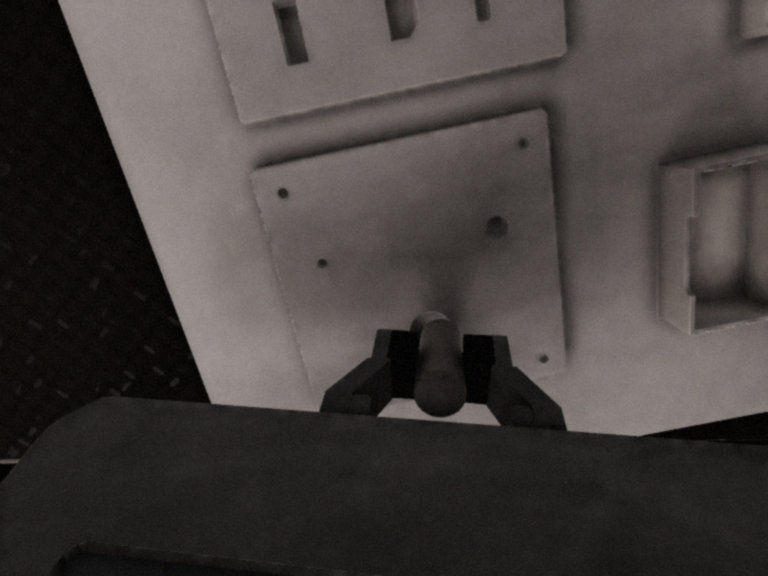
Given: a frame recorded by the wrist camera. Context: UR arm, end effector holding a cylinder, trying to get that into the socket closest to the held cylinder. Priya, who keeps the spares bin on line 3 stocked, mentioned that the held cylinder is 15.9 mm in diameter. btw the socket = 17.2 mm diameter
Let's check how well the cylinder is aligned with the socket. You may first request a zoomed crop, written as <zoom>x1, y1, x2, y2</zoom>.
<zoom>370, 300, 520, 450</zoom>
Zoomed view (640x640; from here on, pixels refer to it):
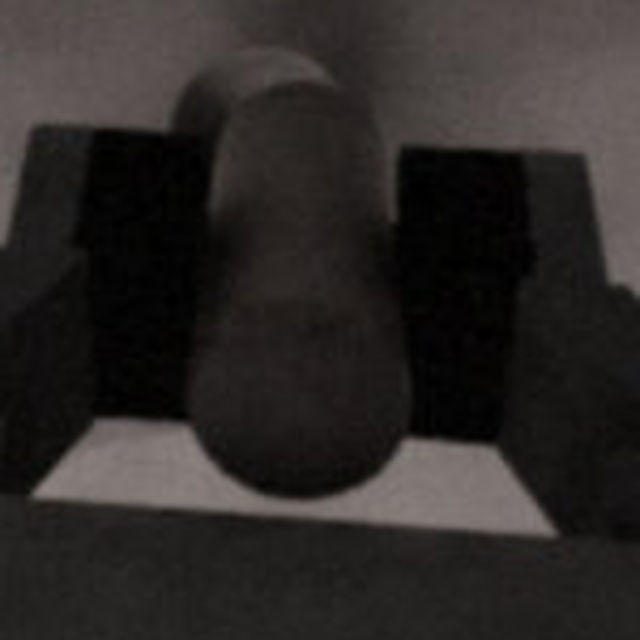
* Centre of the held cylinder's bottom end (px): (301, 158)
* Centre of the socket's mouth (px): (259, 130)
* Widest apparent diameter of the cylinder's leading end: 169 px
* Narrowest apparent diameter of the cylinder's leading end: 157 px
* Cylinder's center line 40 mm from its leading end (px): (298, 345)
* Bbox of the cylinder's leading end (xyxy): [217, 79, 385, 236]
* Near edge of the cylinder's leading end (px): (276, 82)
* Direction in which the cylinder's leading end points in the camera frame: [0.12, -0.25, 0.96]
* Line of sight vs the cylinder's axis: 20.4°
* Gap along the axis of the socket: 0.55 cm
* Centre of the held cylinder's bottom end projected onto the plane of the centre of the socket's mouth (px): (292, 135)
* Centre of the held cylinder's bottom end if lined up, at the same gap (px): (267, 154)
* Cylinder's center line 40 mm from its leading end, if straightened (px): (384, 384)
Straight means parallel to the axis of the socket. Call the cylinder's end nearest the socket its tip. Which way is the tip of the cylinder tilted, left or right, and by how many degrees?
Right, 7.3 degrees
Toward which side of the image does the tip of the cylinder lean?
Right
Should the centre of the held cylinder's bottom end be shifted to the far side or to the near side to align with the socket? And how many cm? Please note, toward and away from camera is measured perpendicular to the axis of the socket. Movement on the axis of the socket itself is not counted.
Near side, 0.15 cm
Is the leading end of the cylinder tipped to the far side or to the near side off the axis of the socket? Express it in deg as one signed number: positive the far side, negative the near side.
+7.4
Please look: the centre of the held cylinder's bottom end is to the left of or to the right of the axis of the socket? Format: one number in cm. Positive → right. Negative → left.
+0.29
